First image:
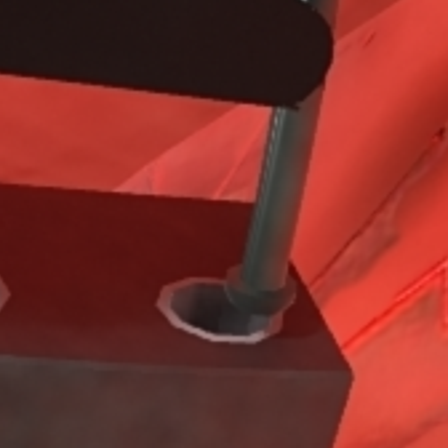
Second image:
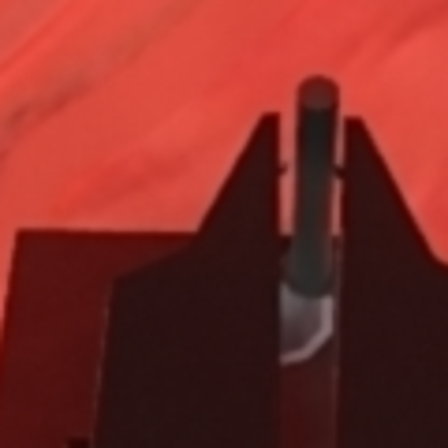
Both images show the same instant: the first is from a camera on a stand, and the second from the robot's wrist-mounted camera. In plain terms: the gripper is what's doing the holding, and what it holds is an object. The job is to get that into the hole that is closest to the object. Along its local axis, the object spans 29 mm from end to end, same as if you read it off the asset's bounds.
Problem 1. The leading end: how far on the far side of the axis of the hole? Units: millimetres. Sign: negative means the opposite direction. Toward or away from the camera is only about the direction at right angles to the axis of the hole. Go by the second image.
2
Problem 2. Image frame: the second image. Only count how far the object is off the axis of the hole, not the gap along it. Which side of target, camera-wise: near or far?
Far.
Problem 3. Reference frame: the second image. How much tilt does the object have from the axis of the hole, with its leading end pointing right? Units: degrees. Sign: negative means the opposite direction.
-1
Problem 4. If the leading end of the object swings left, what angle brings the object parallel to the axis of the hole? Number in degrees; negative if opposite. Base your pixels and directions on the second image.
-1
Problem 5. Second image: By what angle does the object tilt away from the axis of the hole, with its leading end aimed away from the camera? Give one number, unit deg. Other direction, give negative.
0
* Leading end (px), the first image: (256, 305)
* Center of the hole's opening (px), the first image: (220, 308)
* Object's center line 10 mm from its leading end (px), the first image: (278, 198)
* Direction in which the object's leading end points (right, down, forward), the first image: [-0.08, 0.94, 0.33]
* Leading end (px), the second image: (309, 282)
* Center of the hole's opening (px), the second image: (273, 314)
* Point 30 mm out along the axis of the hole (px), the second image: (274, 116)
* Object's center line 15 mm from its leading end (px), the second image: (313, 188)
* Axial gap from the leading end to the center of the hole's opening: 2 mm
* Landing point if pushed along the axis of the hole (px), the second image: (309, 296)
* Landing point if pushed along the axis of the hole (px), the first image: (251, 328)
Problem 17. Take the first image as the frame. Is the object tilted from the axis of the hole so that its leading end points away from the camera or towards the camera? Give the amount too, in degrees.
1° away
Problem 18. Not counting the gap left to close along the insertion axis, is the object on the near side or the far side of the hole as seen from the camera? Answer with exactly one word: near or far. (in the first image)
near
